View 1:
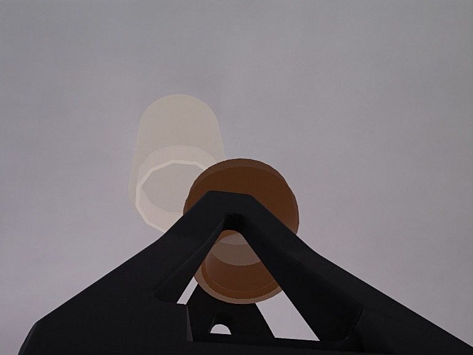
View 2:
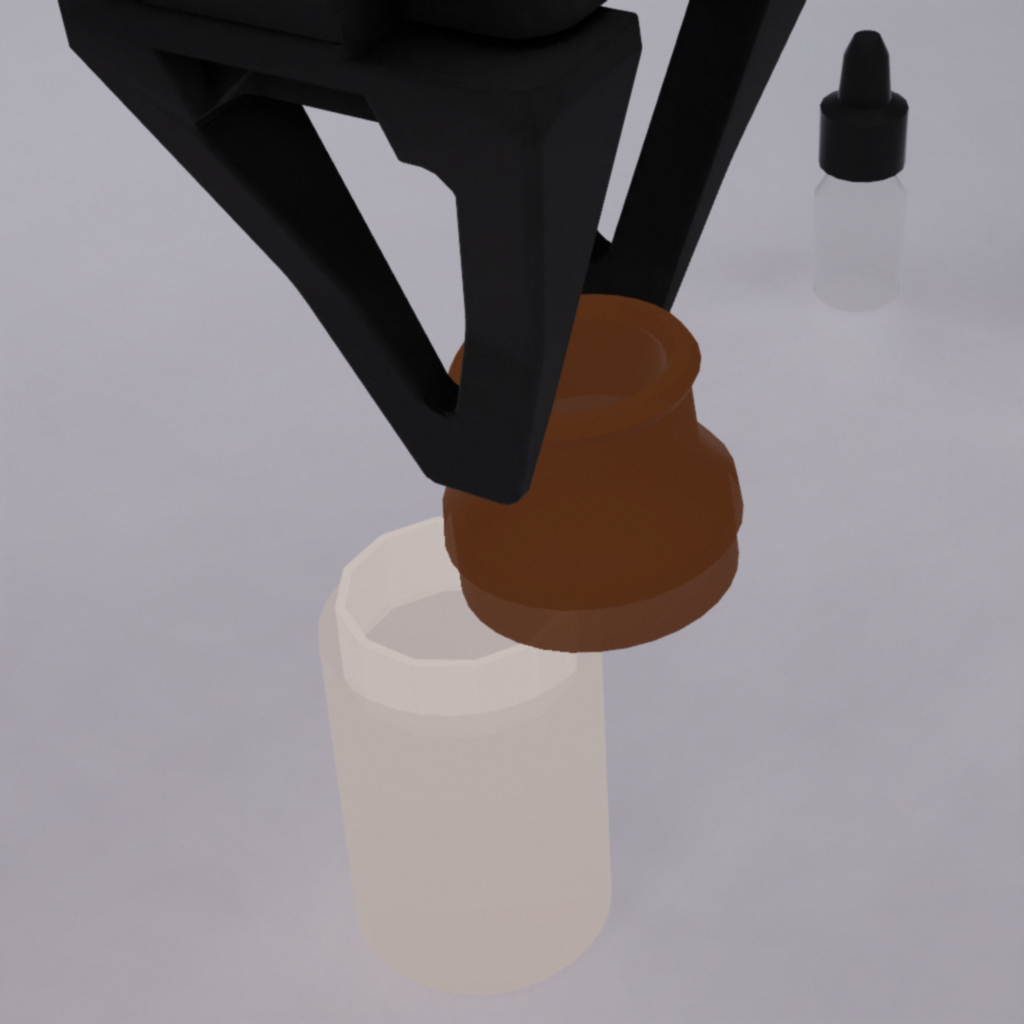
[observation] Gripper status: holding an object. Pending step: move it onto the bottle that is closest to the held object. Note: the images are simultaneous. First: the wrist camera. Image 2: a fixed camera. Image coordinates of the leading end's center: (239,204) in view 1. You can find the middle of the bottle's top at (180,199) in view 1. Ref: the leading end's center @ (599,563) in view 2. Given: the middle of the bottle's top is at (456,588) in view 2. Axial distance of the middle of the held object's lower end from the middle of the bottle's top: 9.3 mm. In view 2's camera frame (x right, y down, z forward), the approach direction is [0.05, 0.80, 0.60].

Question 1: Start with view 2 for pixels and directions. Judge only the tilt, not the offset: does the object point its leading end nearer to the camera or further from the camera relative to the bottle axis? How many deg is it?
2 deg nearer
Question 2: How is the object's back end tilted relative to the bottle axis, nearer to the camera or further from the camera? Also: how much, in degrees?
2 deg further
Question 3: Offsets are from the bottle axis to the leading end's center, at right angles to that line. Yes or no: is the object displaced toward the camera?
Yes
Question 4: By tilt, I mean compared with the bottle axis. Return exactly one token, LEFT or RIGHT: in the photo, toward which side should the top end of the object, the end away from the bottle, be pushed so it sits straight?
RIGHT
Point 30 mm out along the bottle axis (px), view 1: (182,249)
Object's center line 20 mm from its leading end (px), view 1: (242,238)
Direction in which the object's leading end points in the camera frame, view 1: [-0.05, -0.51, 0.86]
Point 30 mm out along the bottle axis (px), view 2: (440,417)
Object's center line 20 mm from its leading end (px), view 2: (583,444)
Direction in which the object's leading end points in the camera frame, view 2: [0.13, 0.81, 0.58]
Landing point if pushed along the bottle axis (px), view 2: (601,615)
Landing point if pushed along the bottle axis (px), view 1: (236,190)
